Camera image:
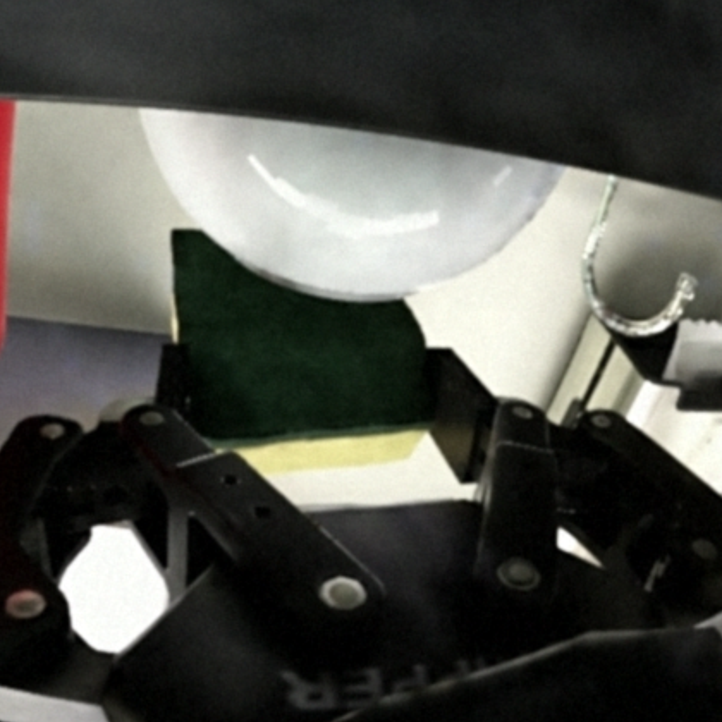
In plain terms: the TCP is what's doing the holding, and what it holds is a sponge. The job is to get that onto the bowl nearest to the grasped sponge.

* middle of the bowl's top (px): (330, 243)
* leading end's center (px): (300, 312)
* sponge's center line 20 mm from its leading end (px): (289, 355)
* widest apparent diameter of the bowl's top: 219 px
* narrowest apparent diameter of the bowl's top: 93 px
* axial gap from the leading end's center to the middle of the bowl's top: 18.7 mm
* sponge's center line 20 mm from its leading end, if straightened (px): (289, 368)
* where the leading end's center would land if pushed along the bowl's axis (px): (311, 254)
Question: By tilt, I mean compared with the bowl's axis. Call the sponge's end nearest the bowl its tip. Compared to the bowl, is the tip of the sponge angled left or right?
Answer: Right.
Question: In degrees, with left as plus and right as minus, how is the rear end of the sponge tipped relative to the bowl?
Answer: +3°
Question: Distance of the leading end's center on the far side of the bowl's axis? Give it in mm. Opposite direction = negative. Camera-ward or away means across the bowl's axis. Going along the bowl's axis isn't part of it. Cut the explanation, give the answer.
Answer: -10.0
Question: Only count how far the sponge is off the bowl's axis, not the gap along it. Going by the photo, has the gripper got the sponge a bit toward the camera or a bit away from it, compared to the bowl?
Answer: A bit toward the camera, 10.0 mm.
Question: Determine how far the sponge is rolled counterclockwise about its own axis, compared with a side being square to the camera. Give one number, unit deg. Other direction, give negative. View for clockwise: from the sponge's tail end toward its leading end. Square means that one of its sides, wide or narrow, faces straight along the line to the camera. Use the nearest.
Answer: -21
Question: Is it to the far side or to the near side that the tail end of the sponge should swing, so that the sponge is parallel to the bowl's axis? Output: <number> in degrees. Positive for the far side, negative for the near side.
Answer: -16
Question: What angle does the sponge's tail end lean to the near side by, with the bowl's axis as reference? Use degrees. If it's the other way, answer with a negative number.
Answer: -16
